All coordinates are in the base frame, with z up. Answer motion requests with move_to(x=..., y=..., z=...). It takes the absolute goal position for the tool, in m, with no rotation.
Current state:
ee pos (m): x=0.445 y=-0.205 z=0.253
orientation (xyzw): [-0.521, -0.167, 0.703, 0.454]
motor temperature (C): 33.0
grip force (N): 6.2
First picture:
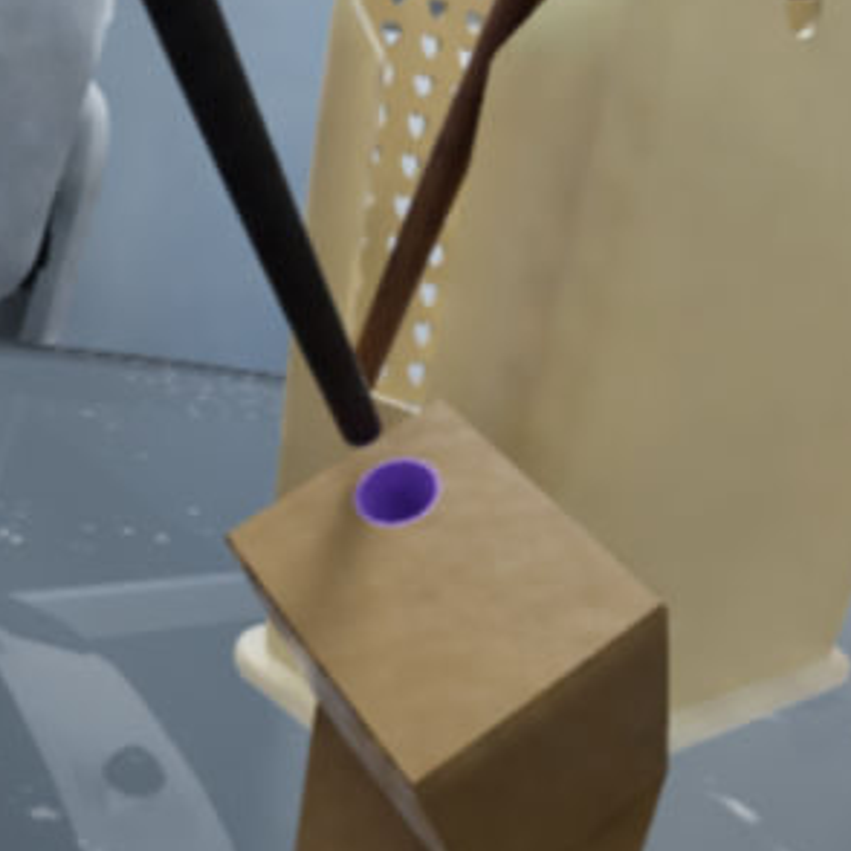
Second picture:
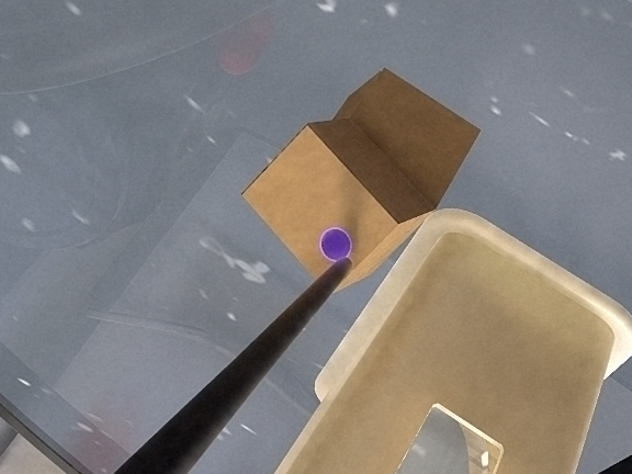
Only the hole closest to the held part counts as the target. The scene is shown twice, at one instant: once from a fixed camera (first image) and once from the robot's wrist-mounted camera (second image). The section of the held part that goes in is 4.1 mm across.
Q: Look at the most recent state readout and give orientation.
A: [-0.521, -0.167, 0.703, 0.454]

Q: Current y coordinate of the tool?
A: -0.205 m
